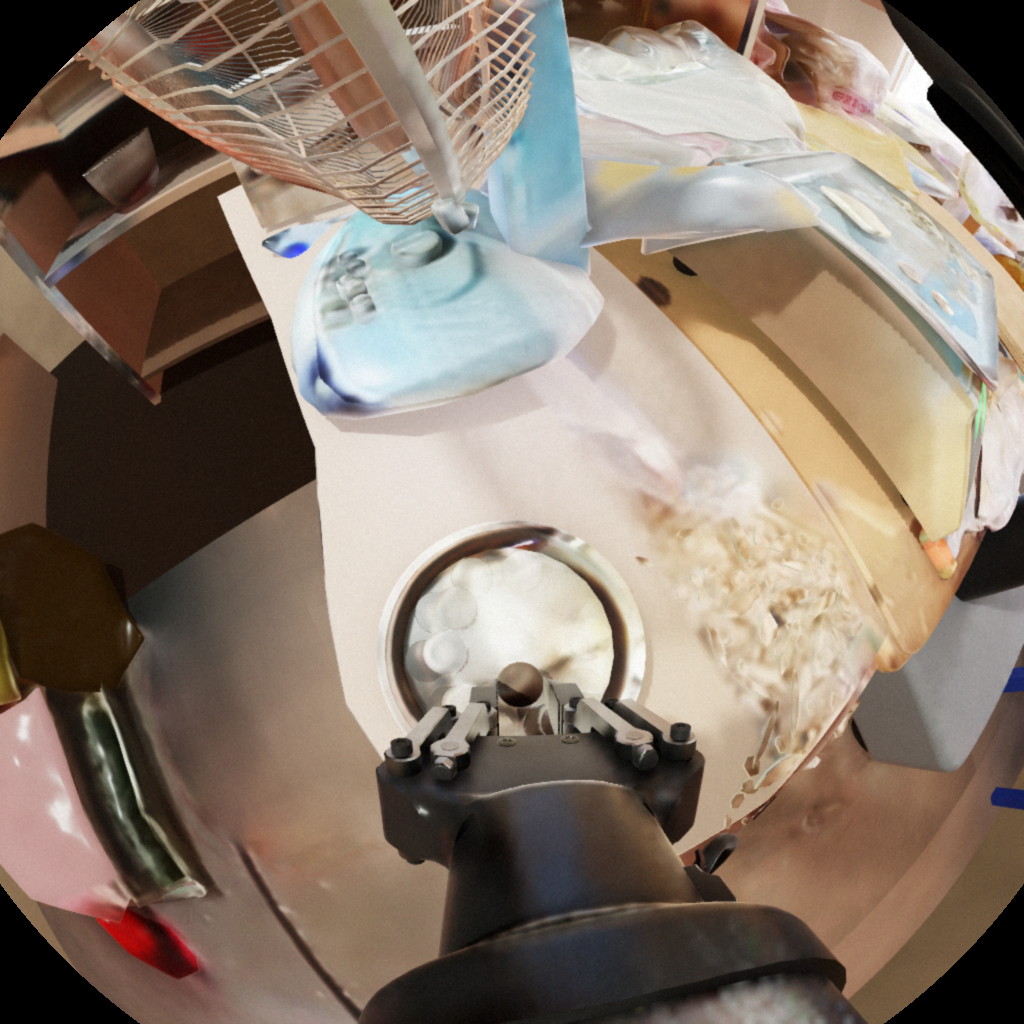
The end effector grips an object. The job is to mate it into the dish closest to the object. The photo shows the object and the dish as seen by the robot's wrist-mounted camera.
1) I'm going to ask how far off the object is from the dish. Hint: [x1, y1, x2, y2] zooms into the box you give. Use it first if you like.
[300, 420, 900, 1020]
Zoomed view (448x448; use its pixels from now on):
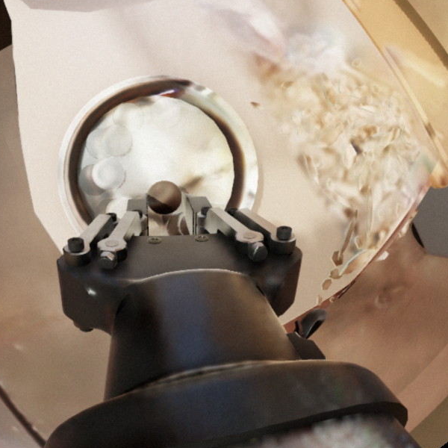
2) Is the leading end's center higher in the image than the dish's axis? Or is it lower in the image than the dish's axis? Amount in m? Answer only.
0.017 m lower
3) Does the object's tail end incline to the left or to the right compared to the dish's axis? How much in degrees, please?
Can't tell exactly from this view: probably between 30 deg left and 54 deg right. I'd look again from closer, or from another side.
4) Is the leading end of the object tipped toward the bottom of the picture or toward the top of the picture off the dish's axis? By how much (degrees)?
Can't tell exactly from this view: somewhere between 41 deg up and 44 deg down. A closer look or another angle would help.
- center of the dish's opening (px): (157, 173)
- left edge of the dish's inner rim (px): (63, 170)
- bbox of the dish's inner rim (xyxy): [63, 81, 251, 265]
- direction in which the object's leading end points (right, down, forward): [-0.04, 0.19, 0.98]
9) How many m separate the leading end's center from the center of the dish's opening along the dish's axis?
Can't tell exactly when looking along the axis: probably 0.000 to 0.020 m. A look from the side would settle it.
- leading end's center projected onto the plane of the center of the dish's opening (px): (164, 197)
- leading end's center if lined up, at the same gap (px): (157, 173)
